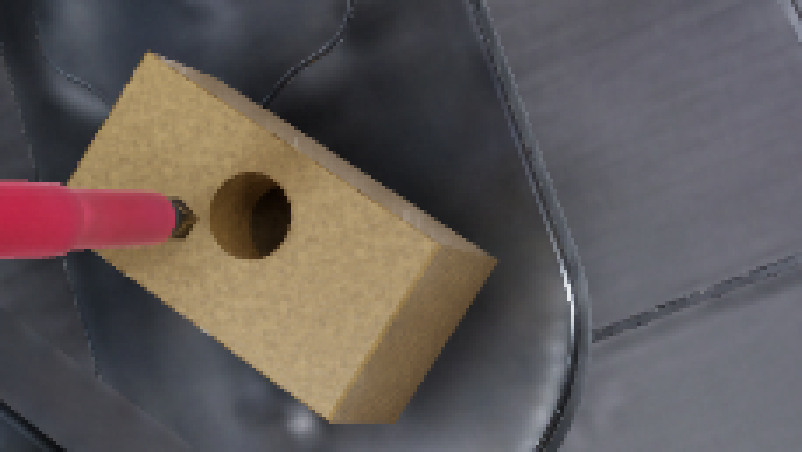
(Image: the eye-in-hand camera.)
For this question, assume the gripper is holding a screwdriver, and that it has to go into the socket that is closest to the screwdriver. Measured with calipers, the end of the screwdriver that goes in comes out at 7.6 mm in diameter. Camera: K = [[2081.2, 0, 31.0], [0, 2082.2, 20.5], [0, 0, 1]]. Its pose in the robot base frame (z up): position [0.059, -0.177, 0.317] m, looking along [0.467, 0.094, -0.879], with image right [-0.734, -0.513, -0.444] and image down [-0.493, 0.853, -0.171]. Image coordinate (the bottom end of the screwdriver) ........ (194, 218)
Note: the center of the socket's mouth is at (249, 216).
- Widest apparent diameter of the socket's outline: 89 px
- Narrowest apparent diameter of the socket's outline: 82 px
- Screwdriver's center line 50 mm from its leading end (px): (42, 221)
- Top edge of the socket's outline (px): (259, 172)
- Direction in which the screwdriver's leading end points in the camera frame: [0.44, 0.08, 0.89]
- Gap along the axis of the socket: 0.5 mm
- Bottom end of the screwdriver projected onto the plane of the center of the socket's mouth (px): (195, 219)
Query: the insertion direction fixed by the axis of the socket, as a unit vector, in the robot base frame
[0.00, 0.00, -1.00]
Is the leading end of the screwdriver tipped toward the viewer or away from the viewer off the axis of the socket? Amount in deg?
Away, 1.2 deg
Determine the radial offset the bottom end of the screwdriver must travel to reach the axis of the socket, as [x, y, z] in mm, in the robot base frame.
[-6.7, -4.8, 0.0]
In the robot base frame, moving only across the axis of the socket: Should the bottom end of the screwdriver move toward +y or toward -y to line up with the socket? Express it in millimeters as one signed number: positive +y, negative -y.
-4.8
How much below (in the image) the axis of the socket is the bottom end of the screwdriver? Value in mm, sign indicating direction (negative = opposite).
2.2
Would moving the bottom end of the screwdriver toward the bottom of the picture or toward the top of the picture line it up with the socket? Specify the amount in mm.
Up, 2.2 mm
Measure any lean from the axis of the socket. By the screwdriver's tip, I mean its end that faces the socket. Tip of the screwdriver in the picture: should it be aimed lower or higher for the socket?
lower
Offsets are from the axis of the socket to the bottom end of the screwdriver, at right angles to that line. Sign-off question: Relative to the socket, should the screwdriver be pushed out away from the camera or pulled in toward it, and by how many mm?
In toward the camera, 7.9 mm
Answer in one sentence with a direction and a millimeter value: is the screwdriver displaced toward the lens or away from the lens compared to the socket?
It is displaced 7.9 mm away from the lens.
